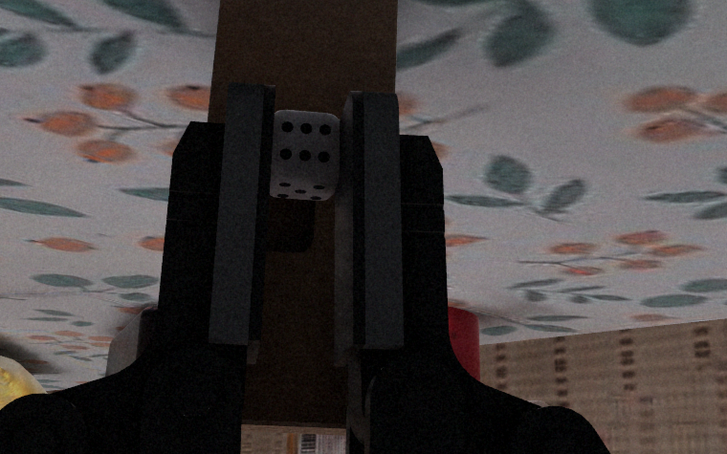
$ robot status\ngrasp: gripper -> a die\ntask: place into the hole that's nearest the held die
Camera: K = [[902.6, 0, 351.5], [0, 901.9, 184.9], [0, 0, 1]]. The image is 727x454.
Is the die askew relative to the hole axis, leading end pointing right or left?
left
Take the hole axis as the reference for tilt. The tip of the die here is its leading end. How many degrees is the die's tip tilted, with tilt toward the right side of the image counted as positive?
-9°
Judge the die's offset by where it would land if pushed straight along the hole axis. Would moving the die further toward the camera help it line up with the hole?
No
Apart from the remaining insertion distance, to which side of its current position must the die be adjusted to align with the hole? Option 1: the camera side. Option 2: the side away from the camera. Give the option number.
2
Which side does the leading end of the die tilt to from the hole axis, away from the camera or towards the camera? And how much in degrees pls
3 degrees away
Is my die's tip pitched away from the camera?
Yes.
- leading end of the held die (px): (299,169)
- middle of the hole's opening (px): (280,218)
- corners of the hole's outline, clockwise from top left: (248,185), (316,187), (312,252), (243,250)
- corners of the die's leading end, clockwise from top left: (267,134), (334,139), (332,204), (263,199)
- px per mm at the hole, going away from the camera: 4.6
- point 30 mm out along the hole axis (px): (261,166)
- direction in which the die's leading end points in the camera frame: [-0.13, 0.33, 0.93]
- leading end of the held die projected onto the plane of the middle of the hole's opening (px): (315,233)
